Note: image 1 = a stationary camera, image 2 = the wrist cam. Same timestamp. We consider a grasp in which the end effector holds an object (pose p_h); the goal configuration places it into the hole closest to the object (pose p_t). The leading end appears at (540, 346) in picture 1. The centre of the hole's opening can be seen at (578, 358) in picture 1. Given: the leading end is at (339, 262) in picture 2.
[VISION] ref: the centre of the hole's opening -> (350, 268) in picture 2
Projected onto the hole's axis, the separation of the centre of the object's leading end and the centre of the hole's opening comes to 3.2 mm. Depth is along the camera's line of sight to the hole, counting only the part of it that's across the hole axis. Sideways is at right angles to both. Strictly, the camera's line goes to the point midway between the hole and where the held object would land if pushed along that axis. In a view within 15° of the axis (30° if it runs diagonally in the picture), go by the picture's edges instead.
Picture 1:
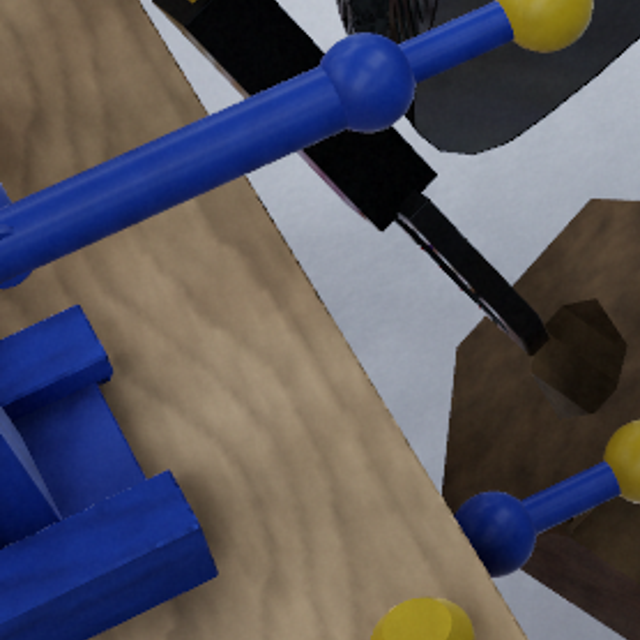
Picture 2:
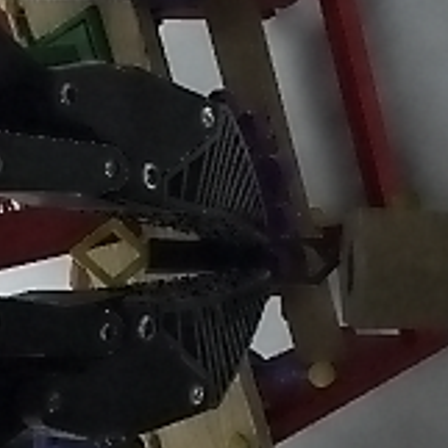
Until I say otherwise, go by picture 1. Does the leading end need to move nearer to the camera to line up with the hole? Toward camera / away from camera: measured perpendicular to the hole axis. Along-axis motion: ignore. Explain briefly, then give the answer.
Picture 1: leading end at (540, 346), hole at (578, 358)
Picture 2: leading end at (339, 262), hole at (350, 268)
Let g be the gap along the axis, d the offset away from picture 1's camera, and s the offset downward in picture 1
s ≈ 1.2 mm
In picture 1 it looks 3.8 mm out along the axis: 0.84 g + 0.55 d = 3.8
In picture 2 it looks -1.7 mm across the axis (down is positive): -0.98 d + 0.21 s = -1.7
Solving: g = 3.2 mm, d = 2.0 mm
Answer: Yes
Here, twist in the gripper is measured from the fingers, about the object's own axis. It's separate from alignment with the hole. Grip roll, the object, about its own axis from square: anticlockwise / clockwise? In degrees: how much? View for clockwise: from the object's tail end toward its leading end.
11° anticlockwise
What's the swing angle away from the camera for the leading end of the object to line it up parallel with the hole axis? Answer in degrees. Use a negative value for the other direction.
-1
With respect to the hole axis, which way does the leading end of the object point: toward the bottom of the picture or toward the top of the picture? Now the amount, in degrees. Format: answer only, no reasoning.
9° down
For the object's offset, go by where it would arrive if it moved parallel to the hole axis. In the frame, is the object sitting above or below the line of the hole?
Below
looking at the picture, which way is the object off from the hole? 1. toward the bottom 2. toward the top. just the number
1
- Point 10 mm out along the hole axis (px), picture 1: (510, 310)
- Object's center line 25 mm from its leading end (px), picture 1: (394, 192)
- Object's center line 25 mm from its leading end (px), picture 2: (260, 259)
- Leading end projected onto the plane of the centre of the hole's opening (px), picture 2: (349, 262)
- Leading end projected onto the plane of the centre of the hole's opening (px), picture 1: (562, 362)
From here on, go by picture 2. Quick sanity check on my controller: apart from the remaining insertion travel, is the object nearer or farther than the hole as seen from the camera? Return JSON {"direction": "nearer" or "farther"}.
{"direction": "farther"}
